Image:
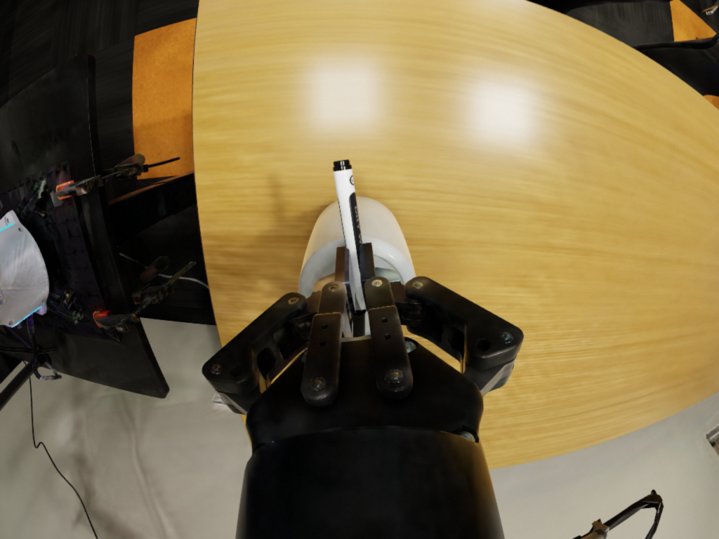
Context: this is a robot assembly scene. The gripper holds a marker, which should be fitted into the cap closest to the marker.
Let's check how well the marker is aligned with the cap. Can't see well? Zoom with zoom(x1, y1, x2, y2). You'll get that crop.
zoom(320, 250, 420, 350)
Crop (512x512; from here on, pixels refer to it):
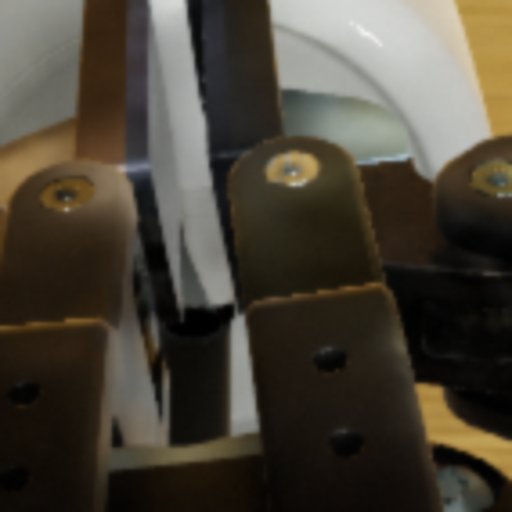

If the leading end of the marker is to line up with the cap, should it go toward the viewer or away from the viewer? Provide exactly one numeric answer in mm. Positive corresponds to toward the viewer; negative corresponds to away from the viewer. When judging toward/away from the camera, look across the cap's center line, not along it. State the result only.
-7.3

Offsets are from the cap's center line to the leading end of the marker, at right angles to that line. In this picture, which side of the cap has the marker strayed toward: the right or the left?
It has strayed toward the right.

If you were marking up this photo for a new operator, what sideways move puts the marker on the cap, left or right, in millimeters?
Left, 4.4 mm

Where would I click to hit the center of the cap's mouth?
[193, 322]

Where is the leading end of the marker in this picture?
[227, 326]

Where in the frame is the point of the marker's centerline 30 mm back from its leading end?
[193, 104]

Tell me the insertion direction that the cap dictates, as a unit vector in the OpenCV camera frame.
[0.02, 0.92, 0.40]

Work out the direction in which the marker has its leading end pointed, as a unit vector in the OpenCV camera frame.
[0.14, 0.93, 0.35]

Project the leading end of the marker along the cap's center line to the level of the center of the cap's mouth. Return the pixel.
[228, 352]

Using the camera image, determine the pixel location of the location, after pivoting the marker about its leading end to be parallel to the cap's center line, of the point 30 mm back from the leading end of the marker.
[225, 107]

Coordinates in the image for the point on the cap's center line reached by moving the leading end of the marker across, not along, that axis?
[192, 297]
